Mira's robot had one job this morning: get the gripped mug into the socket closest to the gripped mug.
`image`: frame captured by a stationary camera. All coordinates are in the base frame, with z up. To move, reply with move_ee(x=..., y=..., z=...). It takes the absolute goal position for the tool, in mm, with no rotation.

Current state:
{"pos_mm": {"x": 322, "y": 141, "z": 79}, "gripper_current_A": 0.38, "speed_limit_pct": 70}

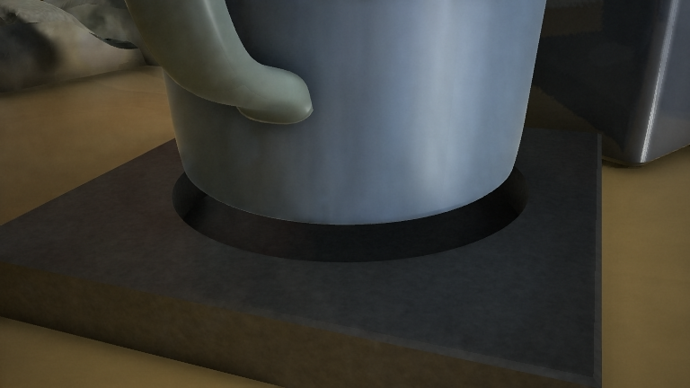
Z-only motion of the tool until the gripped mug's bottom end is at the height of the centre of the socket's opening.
move_ee(x=322, y=141, z=71)
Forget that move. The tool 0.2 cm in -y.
move_ee(x=322, y=139, z=79)
